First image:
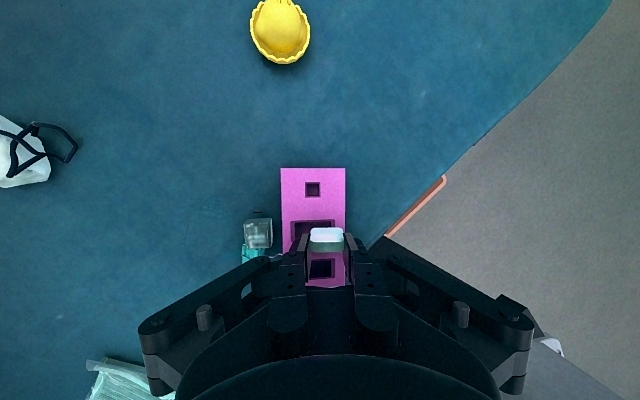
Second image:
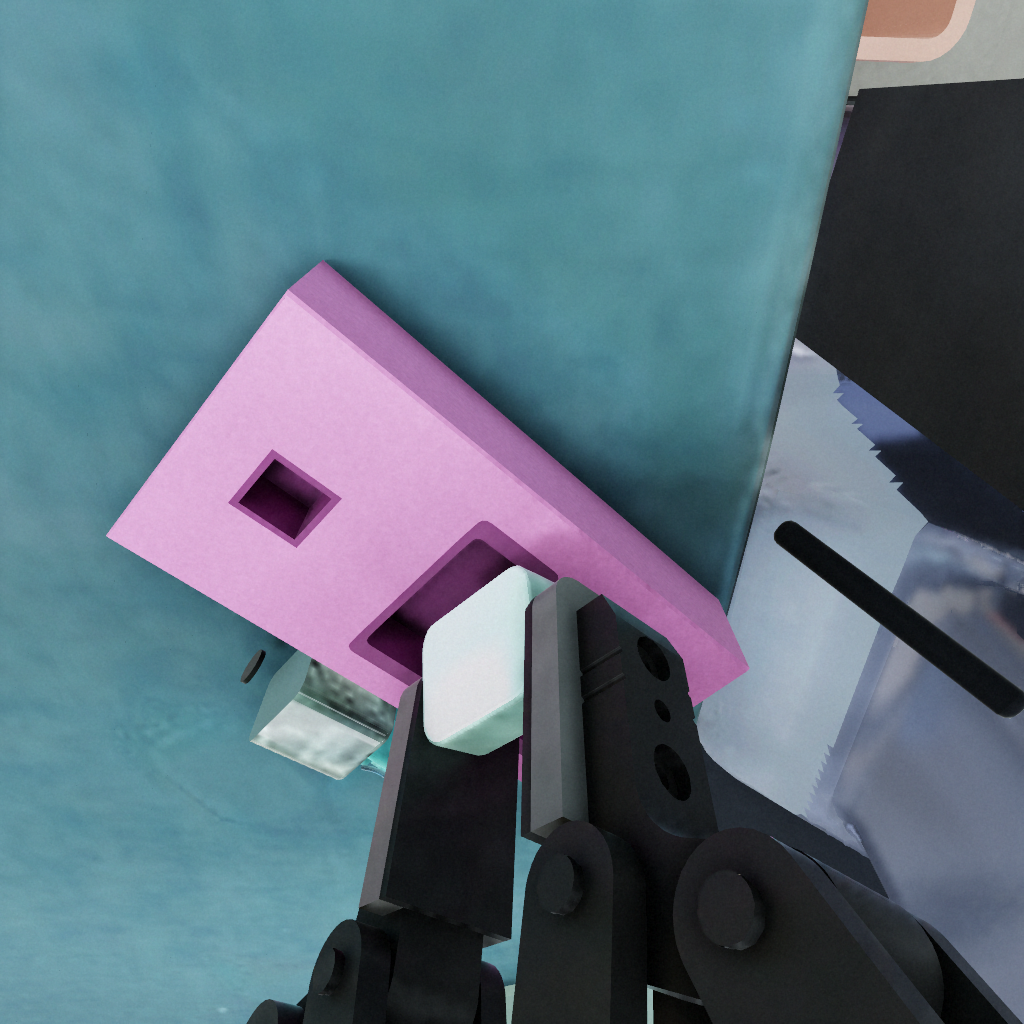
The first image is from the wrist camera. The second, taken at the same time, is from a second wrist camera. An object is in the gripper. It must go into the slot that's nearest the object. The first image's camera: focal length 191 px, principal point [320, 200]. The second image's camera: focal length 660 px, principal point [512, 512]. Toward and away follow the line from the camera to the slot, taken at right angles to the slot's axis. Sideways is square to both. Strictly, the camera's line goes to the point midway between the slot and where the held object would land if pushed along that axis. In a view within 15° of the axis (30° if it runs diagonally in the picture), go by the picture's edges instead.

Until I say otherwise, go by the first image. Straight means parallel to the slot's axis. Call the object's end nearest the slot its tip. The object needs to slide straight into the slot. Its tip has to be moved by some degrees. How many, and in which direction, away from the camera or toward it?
8 degrees, away from the camera.
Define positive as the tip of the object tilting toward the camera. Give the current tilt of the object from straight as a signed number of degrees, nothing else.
8
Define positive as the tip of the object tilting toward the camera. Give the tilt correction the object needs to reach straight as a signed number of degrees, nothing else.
-8
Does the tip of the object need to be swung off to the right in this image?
No.
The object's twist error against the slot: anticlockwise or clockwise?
The twist error is anticlockwise.
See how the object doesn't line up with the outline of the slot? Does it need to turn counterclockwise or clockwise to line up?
clockwise
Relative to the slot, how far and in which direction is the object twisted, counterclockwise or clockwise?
It's twisted 2° counterclockwise.
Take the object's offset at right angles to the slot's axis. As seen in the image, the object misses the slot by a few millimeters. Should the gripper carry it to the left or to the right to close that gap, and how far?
To the left, 9 mm
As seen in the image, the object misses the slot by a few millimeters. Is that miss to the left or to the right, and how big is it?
To the right, 9 mm
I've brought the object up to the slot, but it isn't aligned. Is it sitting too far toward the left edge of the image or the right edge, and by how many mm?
The right edge, 9 mm
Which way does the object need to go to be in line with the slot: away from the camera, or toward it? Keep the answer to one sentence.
It needs to go toward the camera.
